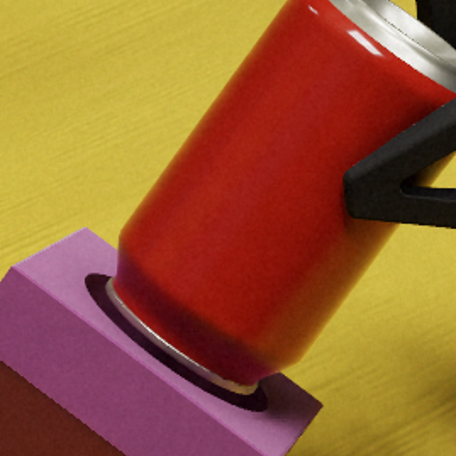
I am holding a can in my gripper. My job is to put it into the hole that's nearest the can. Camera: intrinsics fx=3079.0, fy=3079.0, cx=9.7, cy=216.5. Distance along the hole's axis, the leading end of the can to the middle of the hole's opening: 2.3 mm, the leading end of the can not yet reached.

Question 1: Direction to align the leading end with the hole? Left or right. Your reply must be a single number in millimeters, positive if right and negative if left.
0.0
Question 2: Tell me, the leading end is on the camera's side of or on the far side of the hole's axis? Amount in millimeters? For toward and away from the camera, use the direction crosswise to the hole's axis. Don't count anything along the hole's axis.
camera's side, 6.4 mm
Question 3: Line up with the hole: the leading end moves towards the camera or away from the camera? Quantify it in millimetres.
away, 6.4 mm
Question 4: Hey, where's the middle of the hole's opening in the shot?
(176, 341)
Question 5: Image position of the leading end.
(178, 339)
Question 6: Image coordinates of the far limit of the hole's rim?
(191, 321)
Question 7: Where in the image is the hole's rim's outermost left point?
(86, 275)
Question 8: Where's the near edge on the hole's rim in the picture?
(161, 363)
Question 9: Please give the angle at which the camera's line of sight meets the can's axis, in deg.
77 degrees
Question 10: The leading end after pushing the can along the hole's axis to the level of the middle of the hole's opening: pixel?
(174, 345)
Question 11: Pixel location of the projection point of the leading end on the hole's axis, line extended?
(181, 335)
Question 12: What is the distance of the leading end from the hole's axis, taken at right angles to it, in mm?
6.4 mm
